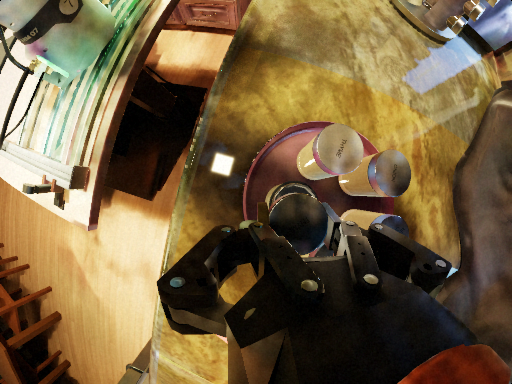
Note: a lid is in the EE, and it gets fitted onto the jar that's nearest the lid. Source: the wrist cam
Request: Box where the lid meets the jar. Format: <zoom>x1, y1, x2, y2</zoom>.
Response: <zoom>220, 160, 360, 300</zoom>
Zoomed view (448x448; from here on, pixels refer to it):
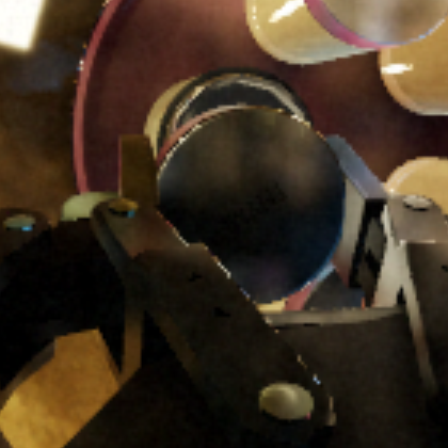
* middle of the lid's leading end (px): [240, 200]
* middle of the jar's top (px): [245, 151]
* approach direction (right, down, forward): [0.00, 0.00, 1.00]
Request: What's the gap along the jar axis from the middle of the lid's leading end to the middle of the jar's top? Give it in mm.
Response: Can't tell exactly when looking along the axis: about 10 to 29 mm. A look from the side would help.
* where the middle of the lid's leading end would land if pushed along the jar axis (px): [229, 192]
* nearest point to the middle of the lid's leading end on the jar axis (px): [257, 155]
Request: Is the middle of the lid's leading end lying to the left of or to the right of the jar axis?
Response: left
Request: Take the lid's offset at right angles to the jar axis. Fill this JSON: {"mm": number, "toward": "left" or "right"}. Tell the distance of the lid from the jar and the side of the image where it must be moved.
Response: {"mm": 4, "toward": "right"}
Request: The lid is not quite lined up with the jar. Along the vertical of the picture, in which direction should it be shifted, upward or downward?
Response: Upward
